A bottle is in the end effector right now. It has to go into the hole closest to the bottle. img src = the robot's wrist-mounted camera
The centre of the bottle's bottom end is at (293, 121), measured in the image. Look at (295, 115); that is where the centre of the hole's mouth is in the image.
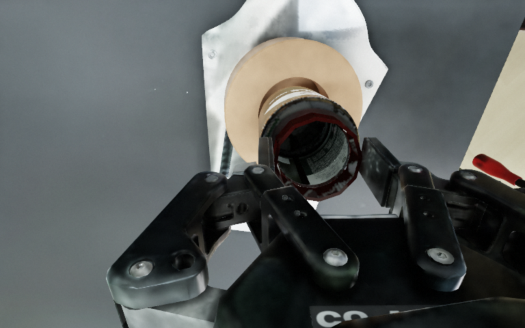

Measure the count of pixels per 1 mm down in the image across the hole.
1.1

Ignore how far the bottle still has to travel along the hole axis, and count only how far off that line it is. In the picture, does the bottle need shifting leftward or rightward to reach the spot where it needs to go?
It needs shifting rightward.

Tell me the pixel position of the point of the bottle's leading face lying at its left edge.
(260, 122)

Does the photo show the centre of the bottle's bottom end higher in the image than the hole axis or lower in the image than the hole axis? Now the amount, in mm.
lower, 4.6 mm

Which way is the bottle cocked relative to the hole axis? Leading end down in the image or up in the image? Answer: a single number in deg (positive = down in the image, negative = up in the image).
6.5

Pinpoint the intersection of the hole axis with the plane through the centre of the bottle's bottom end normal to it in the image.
(296, 116)

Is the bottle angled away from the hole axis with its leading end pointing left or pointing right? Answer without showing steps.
right

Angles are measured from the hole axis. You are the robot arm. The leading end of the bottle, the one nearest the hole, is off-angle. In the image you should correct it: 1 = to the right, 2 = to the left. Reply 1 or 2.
2

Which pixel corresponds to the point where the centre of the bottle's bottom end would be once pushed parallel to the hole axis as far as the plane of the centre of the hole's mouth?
(292, 119)

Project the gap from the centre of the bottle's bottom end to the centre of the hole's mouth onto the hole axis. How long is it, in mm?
Hard to tell from this far: roughly 0 to 24 mm. A closer look would settle it.

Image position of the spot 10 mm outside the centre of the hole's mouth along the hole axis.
(297, 118)

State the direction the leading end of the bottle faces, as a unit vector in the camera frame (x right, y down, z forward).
[-0.02, -0.32, 0.95]

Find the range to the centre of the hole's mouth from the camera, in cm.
27.9 cm
